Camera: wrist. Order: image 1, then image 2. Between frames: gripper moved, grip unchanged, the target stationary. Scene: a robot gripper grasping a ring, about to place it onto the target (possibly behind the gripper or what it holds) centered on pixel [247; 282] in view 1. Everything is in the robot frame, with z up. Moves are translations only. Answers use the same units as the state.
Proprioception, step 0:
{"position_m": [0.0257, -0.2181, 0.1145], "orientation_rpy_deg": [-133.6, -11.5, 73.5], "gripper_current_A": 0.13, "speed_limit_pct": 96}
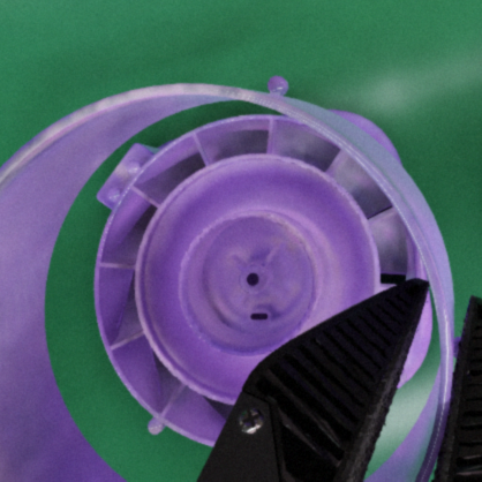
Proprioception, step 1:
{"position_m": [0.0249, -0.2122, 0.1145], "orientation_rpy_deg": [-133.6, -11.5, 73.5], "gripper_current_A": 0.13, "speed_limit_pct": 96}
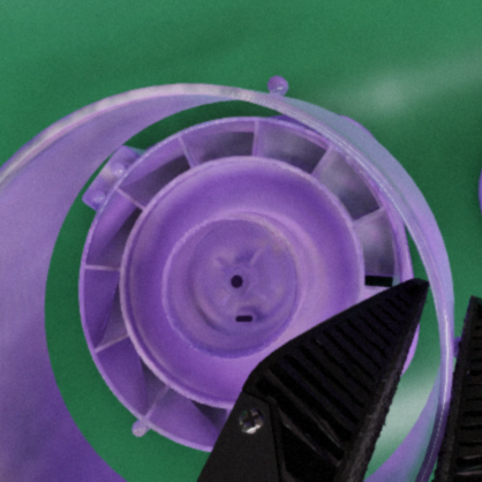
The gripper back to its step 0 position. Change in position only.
[0.0008, -0.0059, 0.0000]
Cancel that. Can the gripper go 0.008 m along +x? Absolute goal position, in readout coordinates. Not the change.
[0.0329, -0.2122, 0.1145]
